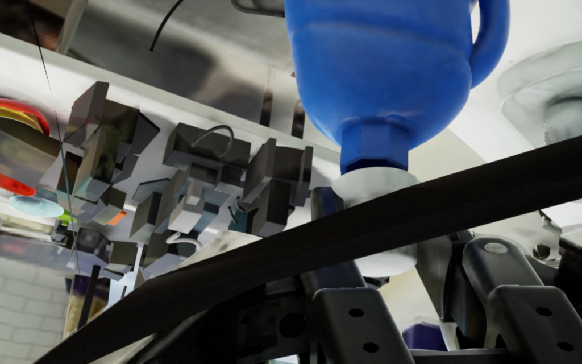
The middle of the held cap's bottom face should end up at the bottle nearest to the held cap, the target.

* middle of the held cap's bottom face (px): (375, 187)
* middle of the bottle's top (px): (373, 173)
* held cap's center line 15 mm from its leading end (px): (379, 236)
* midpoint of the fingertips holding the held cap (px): (372, 214)
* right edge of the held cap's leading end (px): (420, 184)
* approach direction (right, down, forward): [0.10, -0.88, 0.46]
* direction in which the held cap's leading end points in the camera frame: [-0.01, -0.88, 0.47]
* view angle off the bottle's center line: 61°
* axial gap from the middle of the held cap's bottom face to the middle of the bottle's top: 3 mm
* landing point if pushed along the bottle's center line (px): (375, 177)
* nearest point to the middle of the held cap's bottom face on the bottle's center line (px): (373, 183)
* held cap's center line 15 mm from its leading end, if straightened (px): (373, 236)
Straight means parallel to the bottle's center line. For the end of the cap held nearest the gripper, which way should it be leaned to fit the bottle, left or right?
left
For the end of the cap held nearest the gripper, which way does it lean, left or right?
right
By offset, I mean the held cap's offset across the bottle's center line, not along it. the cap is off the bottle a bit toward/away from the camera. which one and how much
away, 2 mm
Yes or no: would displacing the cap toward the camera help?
Yes
